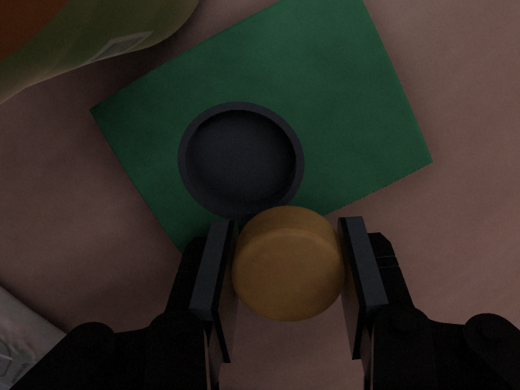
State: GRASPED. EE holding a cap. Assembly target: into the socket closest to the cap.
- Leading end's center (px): (288, 250)
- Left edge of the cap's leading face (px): (237, 244)
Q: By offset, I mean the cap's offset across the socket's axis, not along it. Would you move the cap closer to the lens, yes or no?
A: Yes
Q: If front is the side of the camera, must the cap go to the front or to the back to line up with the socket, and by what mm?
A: To the front, 20 mm.
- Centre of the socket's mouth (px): (240, 164)
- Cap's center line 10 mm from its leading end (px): (288, 268)
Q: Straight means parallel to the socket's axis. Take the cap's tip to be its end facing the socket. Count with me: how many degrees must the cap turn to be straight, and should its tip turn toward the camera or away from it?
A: 5 degrees, toward the camera.
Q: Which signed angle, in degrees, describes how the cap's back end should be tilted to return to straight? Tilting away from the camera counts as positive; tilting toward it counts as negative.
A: +5°
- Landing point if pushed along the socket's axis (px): (288, 224)
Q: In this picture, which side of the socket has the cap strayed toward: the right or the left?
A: It has strayed toward the right.
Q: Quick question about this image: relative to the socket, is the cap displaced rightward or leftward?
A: It's displaced rightward.
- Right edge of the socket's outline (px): (296, 171)
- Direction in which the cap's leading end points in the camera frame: [-0.04, -0.16, 0.99]
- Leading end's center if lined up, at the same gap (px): (233, 185)
